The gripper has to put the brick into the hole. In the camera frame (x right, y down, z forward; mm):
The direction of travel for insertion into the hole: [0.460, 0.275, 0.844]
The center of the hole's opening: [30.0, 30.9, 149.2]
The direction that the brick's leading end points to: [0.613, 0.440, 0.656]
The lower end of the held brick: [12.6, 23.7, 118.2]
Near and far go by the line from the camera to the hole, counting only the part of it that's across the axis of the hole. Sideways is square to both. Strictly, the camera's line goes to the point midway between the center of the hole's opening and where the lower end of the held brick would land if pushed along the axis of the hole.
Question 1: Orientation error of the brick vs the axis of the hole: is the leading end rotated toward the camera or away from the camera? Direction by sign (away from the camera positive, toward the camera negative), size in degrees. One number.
-15
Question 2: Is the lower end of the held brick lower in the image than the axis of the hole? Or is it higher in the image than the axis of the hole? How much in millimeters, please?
lower, 3.0 mm
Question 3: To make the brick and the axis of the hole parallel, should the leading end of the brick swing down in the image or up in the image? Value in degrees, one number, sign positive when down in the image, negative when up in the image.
-8
